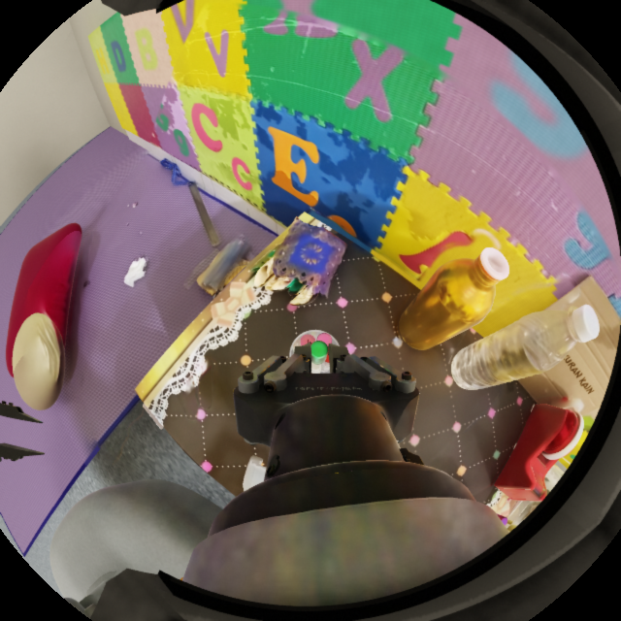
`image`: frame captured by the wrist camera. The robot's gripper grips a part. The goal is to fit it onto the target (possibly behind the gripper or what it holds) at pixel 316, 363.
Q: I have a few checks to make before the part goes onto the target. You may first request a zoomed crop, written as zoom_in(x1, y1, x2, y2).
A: zoom_in(260, 330, 360, 430)
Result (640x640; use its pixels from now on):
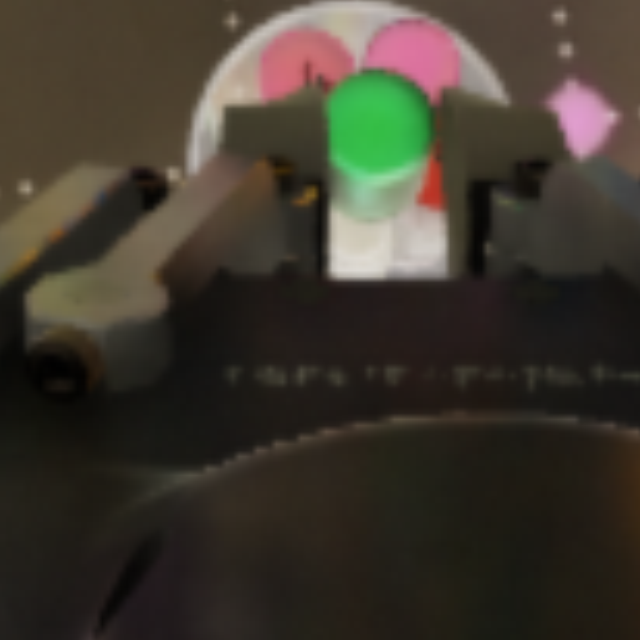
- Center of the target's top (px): (358, 217)
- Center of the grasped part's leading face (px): (370, 169)
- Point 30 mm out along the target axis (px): (368, 182)
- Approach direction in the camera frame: [-0.03, 0.37, 0.93]

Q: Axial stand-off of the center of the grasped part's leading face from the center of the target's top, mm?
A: Unclear when looking along the axis: about 26 to 55 mm. A look from the side would settle it.
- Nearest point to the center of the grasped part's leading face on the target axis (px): (368, 181)
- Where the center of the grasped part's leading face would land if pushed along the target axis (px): (360, 207)

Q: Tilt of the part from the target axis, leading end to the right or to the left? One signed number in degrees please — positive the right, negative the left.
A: 0

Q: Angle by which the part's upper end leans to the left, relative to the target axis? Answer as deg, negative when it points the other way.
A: 0
